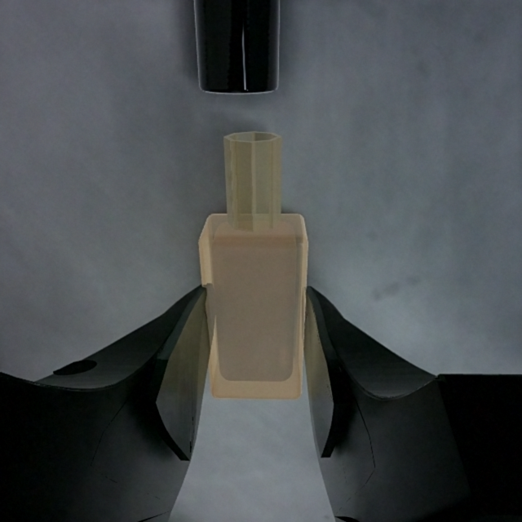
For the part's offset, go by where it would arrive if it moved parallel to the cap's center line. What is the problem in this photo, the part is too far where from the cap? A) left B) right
B
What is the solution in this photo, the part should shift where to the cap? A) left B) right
A
